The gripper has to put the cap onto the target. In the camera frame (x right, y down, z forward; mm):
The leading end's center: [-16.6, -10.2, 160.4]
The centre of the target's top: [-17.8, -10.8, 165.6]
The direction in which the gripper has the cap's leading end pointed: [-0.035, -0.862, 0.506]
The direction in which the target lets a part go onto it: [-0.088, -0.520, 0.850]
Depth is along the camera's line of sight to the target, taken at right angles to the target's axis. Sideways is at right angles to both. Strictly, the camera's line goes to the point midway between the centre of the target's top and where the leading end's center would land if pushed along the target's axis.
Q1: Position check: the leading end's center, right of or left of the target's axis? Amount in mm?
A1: right, 0.7 mm

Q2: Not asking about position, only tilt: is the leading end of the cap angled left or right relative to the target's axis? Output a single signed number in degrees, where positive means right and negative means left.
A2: 1

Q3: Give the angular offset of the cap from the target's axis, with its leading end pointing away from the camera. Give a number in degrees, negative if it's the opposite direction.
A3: -28
